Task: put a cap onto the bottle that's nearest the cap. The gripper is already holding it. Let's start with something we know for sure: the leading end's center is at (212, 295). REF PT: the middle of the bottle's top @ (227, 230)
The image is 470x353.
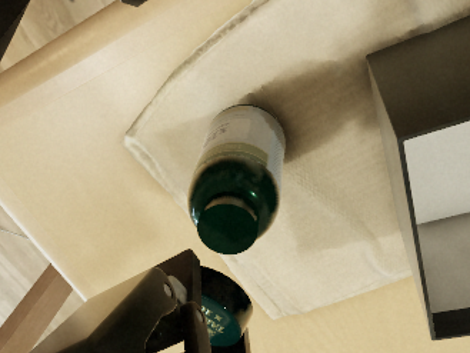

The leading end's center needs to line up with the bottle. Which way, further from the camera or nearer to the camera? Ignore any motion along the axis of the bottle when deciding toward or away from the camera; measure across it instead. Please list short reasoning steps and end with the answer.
Leading end at (212, 295), bottle at (227, 230)
Gap along the axis ≈ 39.6 mm
Pushed straight on, it lands at (223, 243)
Its miss has a component of 13.1 px further from the camera
Scale that way ≈ 1.62 px/mm
Offset = 13.1 / 1.62 = 8.1 mm
Answer: Nearer
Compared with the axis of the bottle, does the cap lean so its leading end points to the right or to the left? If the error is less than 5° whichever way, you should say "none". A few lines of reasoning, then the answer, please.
Leading end at (212, 295)
10 mm back along its center line: (202, 312)
If it were straight, that would be at (208, 311)
The difference has a component of 6.1 px to the left
At about 2.31 px/mm, that's 6.1 / 2.31 = 2.6 mm
Its rear end leans asin(2.6 / 10) = 15° that way, so its leading end points to the right
Answer: Right
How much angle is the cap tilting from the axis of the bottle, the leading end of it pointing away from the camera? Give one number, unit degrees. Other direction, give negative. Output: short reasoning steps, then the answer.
If it were straight, the cap would be seen about 44° from end-on
It's seen about 58° from end-on
Its rear end leans 58 - 44 = 14° further from the camera, so its leading end points nearer to the camera
Answer: -14
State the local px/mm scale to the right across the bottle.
2.0
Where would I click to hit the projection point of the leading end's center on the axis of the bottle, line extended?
(216, 283)
